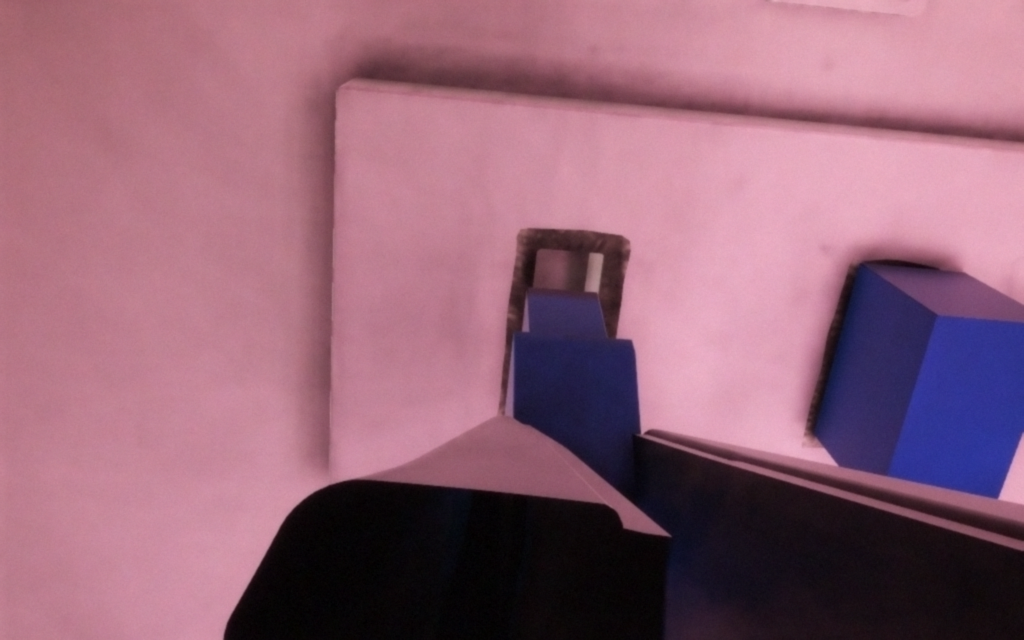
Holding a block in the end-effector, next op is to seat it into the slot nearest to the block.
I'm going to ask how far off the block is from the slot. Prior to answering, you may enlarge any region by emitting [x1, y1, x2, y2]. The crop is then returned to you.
[350, 210, 770, 630]
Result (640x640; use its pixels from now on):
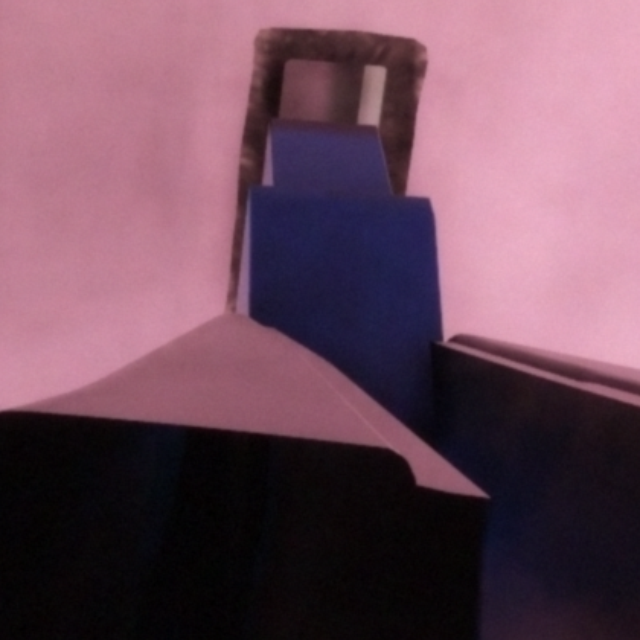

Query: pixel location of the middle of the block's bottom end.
(305, 251)

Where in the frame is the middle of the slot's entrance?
(320, 190)

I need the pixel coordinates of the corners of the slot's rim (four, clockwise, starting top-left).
(284, 57), (390, 65), (354, 314), (256, 307)

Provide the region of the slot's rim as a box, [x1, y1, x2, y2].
[256, 57, 390, 314]

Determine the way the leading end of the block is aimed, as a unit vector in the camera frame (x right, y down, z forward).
[-0.01, -0.49, 0.87]

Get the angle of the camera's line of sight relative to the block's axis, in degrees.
34 deg

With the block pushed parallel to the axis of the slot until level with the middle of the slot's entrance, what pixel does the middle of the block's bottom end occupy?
(292, 181)

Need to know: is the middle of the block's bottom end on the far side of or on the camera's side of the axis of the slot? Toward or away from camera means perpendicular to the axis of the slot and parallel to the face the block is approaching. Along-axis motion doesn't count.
camera's side

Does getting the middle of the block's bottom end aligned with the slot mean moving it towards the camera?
no

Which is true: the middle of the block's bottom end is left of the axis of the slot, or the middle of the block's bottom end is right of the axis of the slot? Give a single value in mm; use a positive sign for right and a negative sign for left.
-1.9

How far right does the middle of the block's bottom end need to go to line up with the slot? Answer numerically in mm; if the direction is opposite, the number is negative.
1.9

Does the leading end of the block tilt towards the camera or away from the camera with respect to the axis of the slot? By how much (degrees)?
towards, 8 deg

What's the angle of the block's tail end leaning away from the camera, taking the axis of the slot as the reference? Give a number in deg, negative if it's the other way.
8

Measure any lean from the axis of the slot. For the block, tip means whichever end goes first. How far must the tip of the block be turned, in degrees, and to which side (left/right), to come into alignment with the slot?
3 degrees, left

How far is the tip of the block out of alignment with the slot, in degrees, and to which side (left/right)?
3 degrees, right

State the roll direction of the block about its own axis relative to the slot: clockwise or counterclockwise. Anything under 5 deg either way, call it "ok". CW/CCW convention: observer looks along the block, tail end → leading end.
ok

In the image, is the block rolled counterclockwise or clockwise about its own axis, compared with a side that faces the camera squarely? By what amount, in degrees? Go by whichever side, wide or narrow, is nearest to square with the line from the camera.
clockwise, 11 deg

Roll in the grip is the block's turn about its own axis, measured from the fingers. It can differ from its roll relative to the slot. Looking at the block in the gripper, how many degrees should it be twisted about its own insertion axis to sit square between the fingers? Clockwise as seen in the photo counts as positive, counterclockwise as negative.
2°

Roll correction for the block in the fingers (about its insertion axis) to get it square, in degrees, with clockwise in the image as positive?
2°
